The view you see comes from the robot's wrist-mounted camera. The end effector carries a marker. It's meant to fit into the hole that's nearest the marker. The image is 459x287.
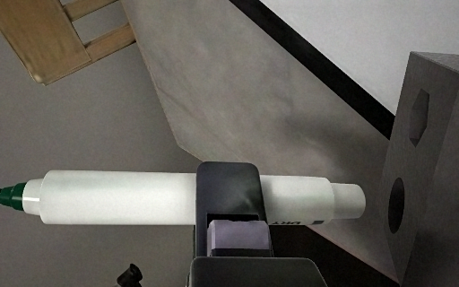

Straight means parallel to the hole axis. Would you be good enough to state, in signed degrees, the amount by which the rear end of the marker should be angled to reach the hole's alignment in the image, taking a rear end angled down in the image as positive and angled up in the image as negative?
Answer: -7.8°
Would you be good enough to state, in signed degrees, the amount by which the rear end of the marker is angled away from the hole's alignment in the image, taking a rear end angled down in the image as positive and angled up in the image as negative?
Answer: +7.8°
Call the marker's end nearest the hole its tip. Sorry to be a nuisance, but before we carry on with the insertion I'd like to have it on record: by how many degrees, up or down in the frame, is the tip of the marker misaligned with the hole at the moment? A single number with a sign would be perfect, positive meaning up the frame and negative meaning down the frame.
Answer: +7.8°
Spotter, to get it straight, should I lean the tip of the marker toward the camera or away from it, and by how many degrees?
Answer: Toward the camera, 20.9°
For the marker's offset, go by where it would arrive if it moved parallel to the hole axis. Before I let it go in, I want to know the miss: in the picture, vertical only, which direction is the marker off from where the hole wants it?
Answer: Down
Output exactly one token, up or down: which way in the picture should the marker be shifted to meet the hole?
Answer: up
